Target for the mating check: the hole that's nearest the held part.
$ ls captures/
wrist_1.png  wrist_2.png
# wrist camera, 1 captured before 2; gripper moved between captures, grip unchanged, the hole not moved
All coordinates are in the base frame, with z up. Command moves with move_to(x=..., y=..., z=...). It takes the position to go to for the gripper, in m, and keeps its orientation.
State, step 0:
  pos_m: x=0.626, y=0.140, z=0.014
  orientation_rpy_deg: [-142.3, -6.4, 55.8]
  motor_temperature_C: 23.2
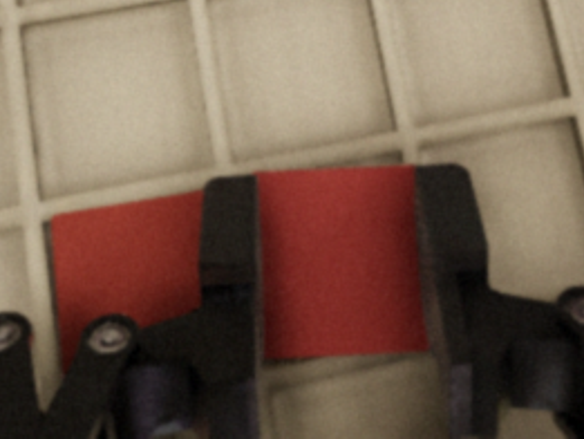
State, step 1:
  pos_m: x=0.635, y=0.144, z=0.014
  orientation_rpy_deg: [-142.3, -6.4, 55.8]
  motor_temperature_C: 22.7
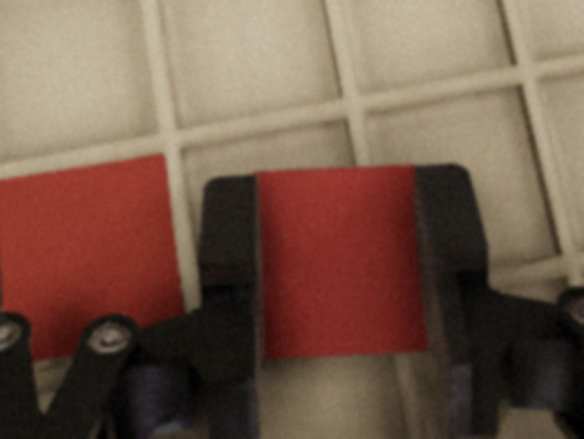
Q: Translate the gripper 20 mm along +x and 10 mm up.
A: move_to(x=0.655, y=0.144, z=0.024)
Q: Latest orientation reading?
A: [-142.3, -6.4, 55.8]
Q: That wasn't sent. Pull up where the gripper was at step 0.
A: x=0.626, y=0.140, z=0.014
